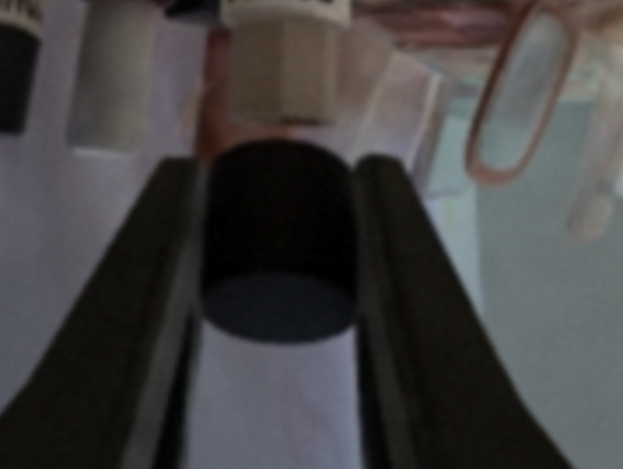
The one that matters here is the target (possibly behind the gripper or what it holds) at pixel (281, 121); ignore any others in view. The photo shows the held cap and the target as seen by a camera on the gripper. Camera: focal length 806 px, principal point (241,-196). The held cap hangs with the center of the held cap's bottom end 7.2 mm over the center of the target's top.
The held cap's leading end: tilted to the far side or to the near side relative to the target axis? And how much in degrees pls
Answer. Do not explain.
26.7 deg to the far side
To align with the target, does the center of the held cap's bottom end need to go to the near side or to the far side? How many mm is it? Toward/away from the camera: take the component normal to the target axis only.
Can't tell exactly from this view: probably between 7 mm to the near side and 10 mm to the far side. A closer look or another angle would help.
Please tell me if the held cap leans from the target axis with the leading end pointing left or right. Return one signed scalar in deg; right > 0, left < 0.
-1.4
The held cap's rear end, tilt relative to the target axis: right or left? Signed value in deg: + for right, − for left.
1.4
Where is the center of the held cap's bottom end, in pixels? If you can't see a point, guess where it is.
(280,177)
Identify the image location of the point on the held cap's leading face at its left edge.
(205,174)
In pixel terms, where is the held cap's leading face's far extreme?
(279,216)
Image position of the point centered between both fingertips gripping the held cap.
(278,188)
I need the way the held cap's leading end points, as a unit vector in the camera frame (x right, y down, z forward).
[0.05, -0.58, 0.81]
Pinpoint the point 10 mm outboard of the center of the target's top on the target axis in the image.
(278,202)
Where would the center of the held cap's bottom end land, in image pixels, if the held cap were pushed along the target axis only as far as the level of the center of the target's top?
(282,119)
